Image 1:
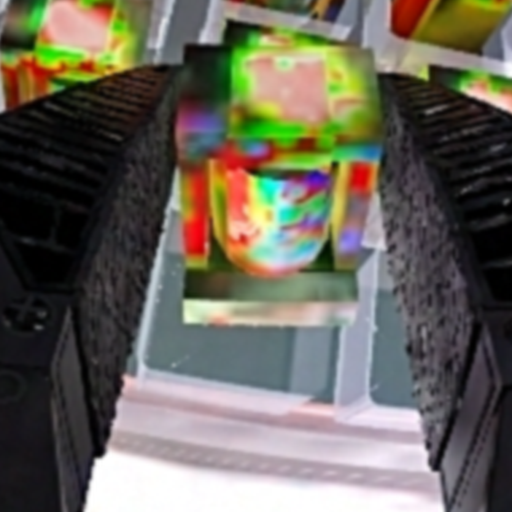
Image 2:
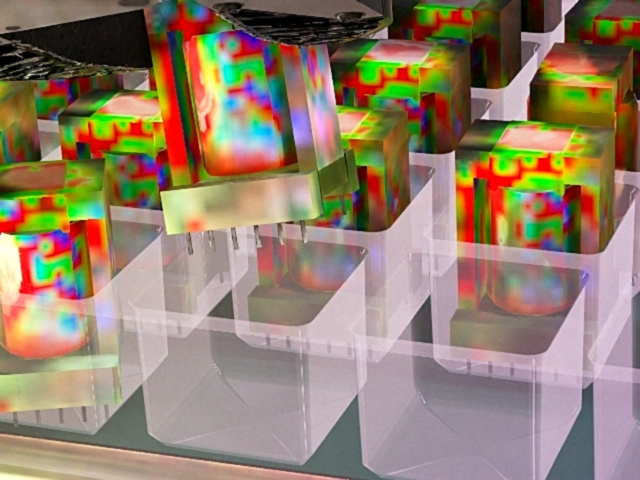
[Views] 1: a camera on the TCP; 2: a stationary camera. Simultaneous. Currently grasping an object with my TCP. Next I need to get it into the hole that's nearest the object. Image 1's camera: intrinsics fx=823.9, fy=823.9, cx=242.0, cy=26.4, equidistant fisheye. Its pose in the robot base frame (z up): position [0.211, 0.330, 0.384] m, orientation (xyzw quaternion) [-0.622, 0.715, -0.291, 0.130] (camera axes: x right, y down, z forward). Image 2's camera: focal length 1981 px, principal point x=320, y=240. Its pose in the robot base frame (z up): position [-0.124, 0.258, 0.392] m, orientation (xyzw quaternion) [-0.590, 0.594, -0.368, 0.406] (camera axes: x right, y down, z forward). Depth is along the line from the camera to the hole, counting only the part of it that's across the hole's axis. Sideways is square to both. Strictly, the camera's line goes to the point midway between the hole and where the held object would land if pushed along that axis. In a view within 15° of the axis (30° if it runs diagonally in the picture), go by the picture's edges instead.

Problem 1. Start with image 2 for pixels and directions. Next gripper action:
Swing the object's rear end 5 degrees to the right and 15 degrees toward the viewer, pivoting on its leading end. Twist it 6 degrees clockwise, as seen from its rear end. Shift the object 5 mm to the left and 4 mm toward the viewer. Then push it straight in.

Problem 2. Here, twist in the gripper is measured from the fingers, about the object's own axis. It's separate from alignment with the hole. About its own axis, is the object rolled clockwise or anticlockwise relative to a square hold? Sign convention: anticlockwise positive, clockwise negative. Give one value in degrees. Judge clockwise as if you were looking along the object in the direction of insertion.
2

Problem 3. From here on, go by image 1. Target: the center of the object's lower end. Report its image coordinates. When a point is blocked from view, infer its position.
x=268, y=261

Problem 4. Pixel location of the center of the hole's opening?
x=245, y=294

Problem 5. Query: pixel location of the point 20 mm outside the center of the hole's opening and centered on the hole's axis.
x=264, y=264

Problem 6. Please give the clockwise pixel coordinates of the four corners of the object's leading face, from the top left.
x=208, y=200, x=326, y=202, x=333, y=327, x=201, y=325

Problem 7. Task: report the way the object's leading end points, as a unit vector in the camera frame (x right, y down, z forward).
[-0.01, 0.75, 0.66]

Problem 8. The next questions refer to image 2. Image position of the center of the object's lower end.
x=269, y=234

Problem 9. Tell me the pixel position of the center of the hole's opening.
x=250, y=276

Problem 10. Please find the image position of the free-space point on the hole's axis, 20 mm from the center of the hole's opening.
x=244, y=188

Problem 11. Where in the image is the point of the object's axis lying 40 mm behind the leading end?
x=239, y=47

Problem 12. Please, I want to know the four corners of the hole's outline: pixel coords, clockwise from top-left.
x=123, y=305, x=201, y=229, x=372, y=248, x=305, y=327

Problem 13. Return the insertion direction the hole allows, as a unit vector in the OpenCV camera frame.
[0.05, 0.91, 0.40]

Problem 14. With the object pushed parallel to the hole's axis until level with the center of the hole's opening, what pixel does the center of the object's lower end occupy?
x=271, y=266

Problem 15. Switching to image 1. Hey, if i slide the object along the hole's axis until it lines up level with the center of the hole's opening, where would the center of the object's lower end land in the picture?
x=260, y=273

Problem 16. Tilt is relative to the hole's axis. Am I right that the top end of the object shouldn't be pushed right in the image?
No

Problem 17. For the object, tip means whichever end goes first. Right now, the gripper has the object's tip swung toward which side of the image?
Right

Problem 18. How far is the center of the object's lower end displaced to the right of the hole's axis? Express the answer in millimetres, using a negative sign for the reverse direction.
0
